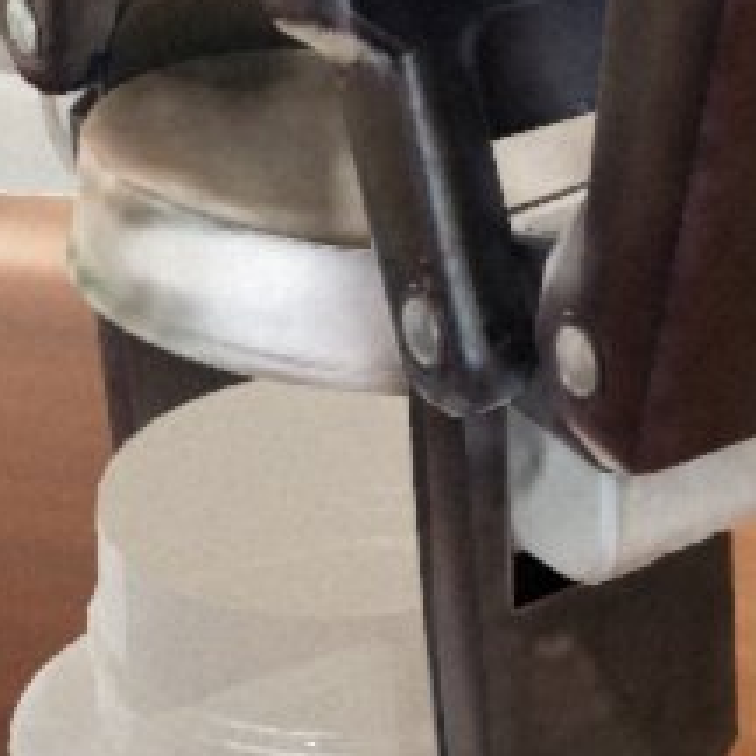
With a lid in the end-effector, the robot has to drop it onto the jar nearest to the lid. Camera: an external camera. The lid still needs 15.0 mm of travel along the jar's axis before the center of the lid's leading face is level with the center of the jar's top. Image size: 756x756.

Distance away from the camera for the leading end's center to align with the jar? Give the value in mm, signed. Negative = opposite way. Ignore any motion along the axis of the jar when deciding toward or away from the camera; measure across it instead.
-4

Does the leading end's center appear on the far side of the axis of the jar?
yes

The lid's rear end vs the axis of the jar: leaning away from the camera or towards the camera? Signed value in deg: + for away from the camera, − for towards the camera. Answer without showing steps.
6.2

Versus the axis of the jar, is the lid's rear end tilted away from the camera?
yes

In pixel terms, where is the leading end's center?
(376, 277)

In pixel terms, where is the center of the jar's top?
(343, 483)

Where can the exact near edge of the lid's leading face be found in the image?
(386, 401)

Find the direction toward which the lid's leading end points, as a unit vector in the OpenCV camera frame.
[-0.06, 0.94, 0.34]

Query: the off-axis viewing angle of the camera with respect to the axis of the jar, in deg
59.2 degrees

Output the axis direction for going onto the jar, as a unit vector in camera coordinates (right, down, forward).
[0.05, 0.90, 0.44]

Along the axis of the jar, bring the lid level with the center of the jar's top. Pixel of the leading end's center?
(382, 455)
